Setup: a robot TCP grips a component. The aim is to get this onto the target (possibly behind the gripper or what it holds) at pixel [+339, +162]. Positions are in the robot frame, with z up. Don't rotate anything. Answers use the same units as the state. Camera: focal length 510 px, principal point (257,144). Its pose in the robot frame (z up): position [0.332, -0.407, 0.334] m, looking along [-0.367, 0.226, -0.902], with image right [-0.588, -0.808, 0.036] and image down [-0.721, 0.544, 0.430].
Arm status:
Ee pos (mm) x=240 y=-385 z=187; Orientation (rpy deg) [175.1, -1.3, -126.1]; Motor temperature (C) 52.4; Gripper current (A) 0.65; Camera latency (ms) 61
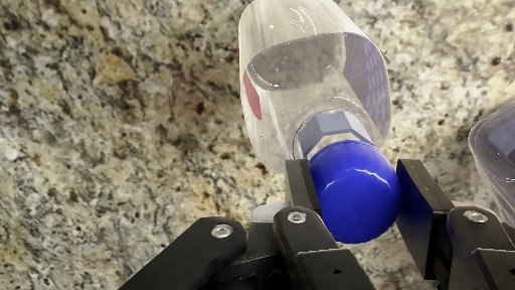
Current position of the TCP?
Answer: x=240 y=-385 z=187
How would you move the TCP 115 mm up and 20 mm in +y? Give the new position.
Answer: x=240 y=-365 z=302
